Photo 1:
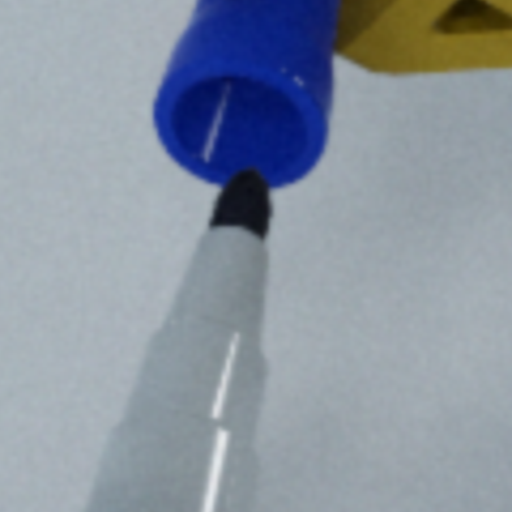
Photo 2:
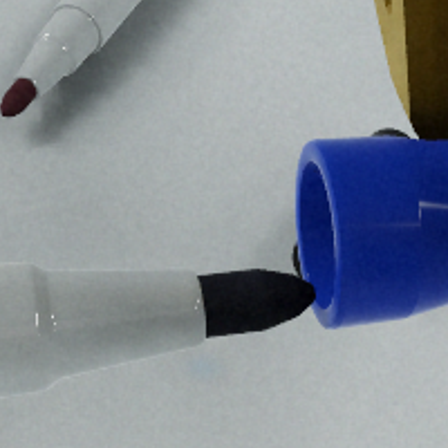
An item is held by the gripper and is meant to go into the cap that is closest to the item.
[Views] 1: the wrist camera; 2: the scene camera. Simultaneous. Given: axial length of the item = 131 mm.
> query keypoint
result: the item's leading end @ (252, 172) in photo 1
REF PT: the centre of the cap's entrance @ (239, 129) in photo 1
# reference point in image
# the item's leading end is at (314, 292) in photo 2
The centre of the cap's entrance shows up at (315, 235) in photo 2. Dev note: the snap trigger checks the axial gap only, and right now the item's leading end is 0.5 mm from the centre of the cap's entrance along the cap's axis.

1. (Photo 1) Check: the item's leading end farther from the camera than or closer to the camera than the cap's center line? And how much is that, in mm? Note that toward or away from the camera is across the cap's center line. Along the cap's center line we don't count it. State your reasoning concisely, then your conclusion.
Photo 1: leading end at (252, 172), cap at (239, 129)
Photo 2: leading end at (314, 292), cap at (315, 235)
Let g be the gap along the axis, d the offset away from photo 1's camera, and s the offset to the right in photo 1
s ≈ 1.8 mm
In photo 1 it looks 3.0 mm out along the axis: 0.69 g + 0.73 d - 0.01 s = 3.0
In photo 2 it looks 0.5 mm out along the axis: 0.97 g + 0.1 d - 0.2 s = 0.5
Solving: g = 0.5 mm, d = 3.7 mm
=> farther, 3.7 mm
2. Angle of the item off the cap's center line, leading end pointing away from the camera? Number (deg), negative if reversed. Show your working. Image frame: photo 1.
If it were straight, the item would be seen about 45° from end-on
It's seen about 46° from end-on
Its rear end leans 46 - 45 = 1° farther from the camera, so its leading end points closer to the camera
=> -1
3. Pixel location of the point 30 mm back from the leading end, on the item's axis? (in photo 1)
(179, 470)
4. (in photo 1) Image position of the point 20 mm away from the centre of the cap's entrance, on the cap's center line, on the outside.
(193, 316)
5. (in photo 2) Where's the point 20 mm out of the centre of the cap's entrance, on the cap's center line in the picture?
(37, 263)
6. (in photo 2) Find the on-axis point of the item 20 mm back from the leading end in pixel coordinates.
(38, 326)
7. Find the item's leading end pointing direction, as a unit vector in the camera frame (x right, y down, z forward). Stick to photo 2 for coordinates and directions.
[0.97, -0.13, 0.20]
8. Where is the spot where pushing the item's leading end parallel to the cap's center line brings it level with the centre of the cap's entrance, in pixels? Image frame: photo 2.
(321, 292)
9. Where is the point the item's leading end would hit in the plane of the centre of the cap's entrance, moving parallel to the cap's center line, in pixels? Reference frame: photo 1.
(253, 168)
